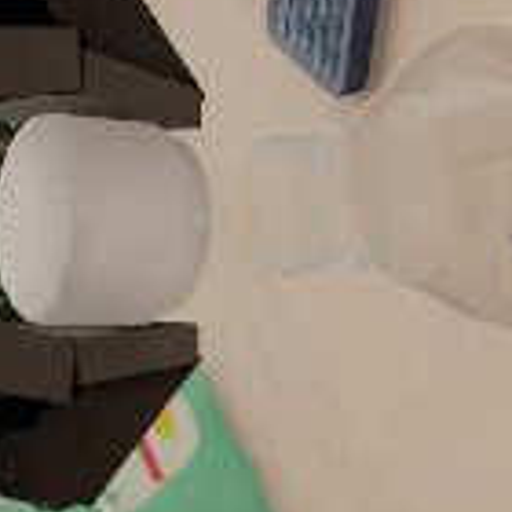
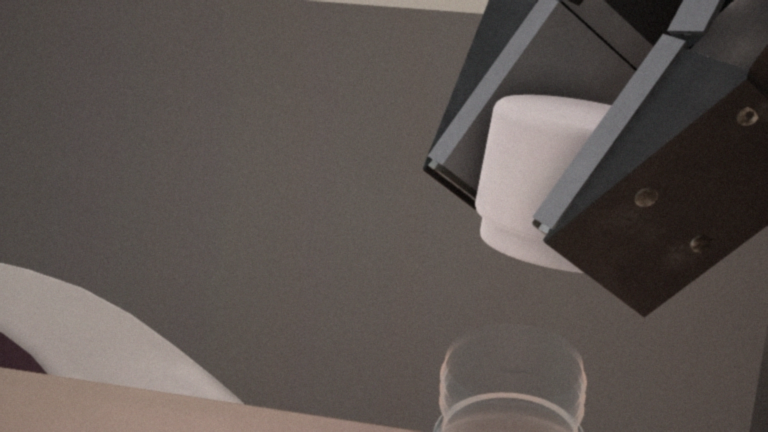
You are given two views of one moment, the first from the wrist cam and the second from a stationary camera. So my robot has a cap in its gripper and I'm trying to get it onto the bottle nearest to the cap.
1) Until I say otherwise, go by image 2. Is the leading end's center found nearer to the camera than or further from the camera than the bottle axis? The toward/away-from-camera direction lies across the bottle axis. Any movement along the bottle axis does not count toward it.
further
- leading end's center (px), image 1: (164, 224)
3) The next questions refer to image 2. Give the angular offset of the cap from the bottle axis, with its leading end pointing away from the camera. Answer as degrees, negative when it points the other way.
-15
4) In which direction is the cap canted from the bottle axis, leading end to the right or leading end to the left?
left
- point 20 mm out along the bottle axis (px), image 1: (174, 221)
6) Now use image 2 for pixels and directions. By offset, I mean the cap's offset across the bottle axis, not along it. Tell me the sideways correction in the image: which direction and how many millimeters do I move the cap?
Left, 6.8 mm
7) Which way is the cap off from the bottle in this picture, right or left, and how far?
Right, 6.8 mm
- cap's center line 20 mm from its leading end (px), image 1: (55, 218)
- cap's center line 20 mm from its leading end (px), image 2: (581, 138)
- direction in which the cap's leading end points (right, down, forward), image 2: [-0.15, 0.96, 0.25]
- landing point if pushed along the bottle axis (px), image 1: (295, 205)
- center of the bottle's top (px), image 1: (276, 206)
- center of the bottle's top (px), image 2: (513, 371)
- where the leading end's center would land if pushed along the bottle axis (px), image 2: (551, 361)
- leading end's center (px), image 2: (560, 247)
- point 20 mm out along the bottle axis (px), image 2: (519, 279)
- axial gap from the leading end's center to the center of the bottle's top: 0.0245 m
